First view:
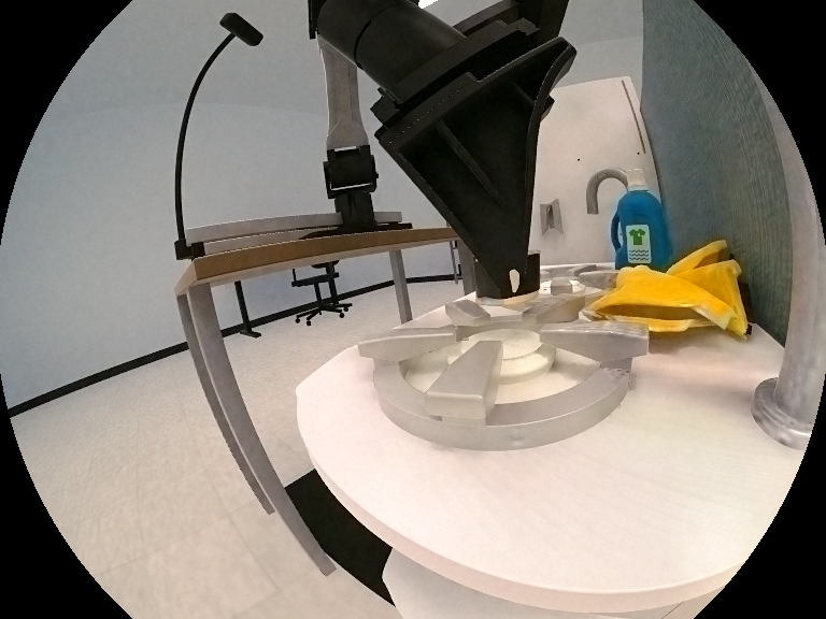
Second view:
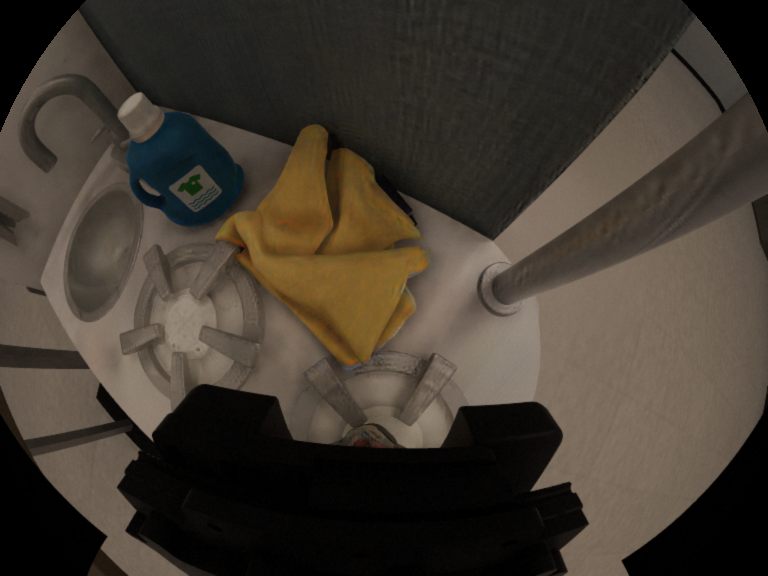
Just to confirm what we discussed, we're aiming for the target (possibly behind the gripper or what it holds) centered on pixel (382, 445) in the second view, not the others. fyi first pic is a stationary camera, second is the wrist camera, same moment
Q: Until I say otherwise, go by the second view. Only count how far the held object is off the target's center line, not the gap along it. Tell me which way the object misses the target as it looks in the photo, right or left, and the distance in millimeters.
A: Left, 7.7 millimeters
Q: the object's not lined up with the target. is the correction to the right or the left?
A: to the right
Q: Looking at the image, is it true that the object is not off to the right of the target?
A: Yes
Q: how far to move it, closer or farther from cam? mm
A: farther, 6.4 mm
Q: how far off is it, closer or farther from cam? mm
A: closer, 6.4 mm
